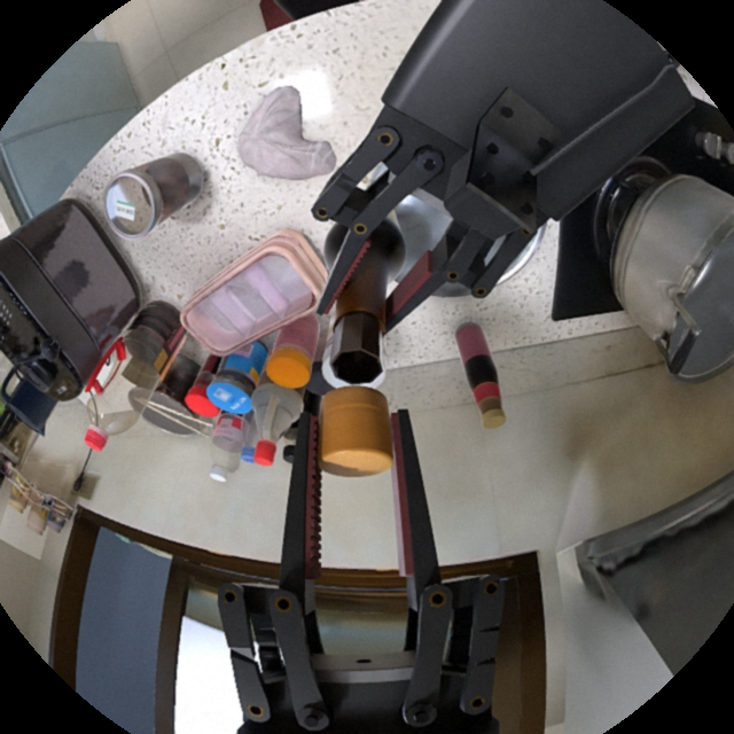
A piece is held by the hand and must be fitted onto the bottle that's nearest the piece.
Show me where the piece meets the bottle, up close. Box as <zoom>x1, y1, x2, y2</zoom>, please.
<zoom>230, 280, 450, 500</zoom>
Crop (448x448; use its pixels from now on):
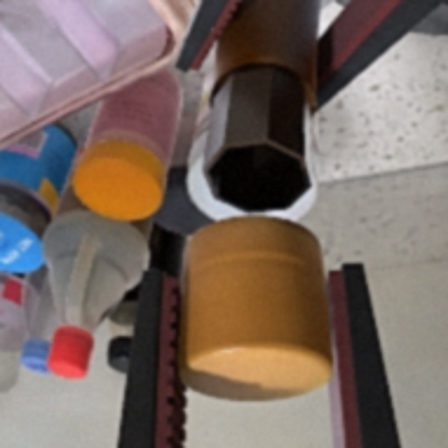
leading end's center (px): [252, 253]
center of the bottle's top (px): [257, 179]
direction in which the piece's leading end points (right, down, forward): [-0.05, -0.77, 0.63]
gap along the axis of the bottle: 20.1 mm
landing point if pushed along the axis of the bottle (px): [257, 191]
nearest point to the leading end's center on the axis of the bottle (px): [252, 241]
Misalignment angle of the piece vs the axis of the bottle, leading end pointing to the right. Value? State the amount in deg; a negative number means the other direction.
-5
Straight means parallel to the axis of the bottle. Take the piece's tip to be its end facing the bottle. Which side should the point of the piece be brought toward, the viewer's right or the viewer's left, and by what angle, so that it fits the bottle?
The viewer's right, 5°
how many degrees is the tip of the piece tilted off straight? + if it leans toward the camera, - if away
+4°
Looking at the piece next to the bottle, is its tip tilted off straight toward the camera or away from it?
Its tip is tilted off toward the camera.
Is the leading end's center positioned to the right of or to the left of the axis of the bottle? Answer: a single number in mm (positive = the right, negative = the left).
+0.3
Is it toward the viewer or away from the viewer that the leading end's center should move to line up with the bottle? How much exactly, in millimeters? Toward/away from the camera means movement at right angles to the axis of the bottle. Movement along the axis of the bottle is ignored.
toward, 4.9 mm
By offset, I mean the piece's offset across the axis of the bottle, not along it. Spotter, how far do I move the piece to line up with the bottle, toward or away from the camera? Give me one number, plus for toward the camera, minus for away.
+4.9 mm
